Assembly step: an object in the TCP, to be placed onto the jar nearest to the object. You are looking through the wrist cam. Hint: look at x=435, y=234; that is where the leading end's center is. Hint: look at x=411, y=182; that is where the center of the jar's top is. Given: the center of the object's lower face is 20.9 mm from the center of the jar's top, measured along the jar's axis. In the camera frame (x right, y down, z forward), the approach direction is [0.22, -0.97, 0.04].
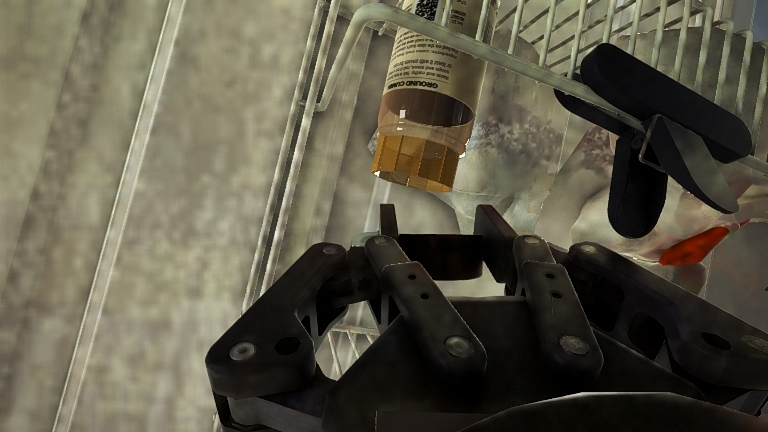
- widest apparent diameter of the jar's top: 83 px
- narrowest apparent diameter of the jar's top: 13 px
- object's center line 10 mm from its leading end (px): x=435, y=254
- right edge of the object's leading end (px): x=482, y=234
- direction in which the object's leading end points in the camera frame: [0.01, -1.00, 0.05]
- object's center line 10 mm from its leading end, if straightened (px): x=431, y=254
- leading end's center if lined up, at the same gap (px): x=401, y=226
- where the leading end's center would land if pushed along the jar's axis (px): x=445, y=192
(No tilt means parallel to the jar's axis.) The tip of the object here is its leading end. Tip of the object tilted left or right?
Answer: Left
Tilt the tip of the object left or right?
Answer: Right
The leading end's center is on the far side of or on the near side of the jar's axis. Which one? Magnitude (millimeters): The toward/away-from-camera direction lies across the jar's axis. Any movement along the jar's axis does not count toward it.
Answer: Hard to tell from this view: somewhere between 7 mm to the far side and 19 mm to the far side. I'd look again from closer, or from another side.
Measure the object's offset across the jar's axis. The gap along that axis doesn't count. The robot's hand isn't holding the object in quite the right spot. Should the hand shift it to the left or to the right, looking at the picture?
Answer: It should shift it to the left.
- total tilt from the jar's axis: 12°
